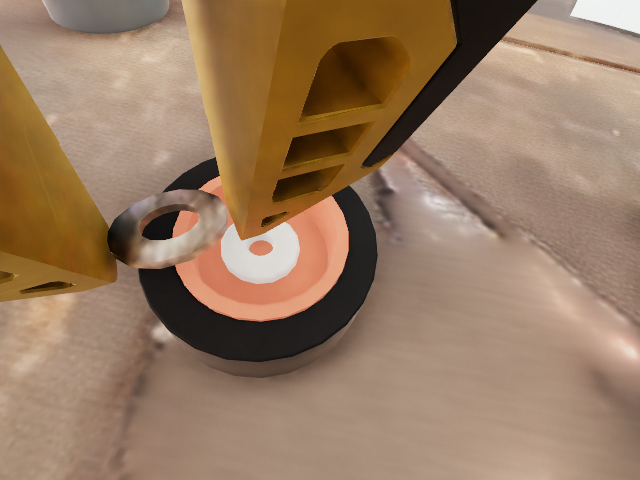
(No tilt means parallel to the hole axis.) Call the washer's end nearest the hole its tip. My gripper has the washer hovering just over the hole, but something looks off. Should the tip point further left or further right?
Further left.
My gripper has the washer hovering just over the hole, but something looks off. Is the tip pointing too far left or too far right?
Too far right.
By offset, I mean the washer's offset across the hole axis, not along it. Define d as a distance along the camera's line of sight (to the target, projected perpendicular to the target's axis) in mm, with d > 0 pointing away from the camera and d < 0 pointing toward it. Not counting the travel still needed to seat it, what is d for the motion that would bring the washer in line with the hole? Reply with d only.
2.2
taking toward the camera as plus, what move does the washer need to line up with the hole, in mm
-2.2 mm
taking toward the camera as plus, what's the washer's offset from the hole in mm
+2.2 mm
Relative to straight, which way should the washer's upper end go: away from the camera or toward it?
Its upper end should go toward the camera.
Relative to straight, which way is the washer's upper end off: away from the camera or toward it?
Its upper end is off away from the camera.
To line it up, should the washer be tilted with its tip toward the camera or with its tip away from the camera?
Tilt it 15° with its tip away from the camera.
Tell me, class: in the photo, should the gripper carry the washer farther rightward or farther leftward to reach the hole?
It should carry it farther rightward.
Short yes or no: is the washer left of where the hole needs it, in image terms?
Yes
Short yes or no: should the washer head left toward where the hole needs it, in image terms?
No
